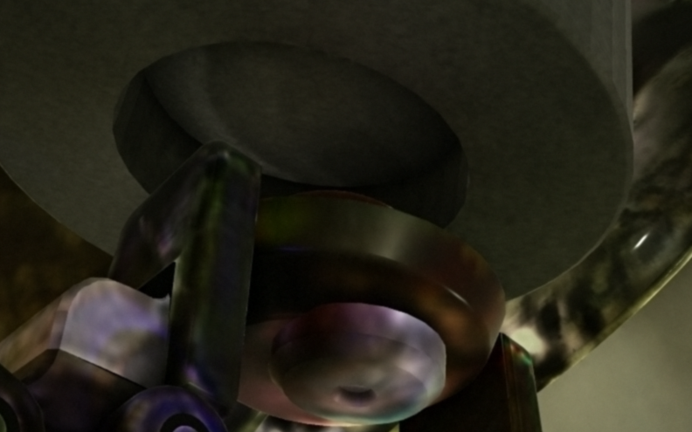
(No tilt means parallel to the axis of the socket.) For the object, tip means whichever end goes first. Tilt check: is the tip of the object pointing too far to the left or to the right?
left

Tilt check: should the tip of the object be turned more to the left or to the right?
right

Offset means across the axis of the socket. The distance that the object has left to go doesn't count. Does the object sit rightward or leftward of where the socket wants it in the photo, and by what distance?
Rightward, 8.9 mm

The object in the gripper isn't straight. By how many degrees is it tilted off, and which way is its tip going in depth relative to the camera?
4°, tip away from the camera

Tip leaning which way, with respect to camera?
Away from the camera.

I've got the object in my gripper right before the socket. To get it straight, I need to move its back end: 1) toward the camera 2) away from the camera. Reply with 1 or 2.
2

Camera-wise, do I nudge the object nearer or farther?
nearer
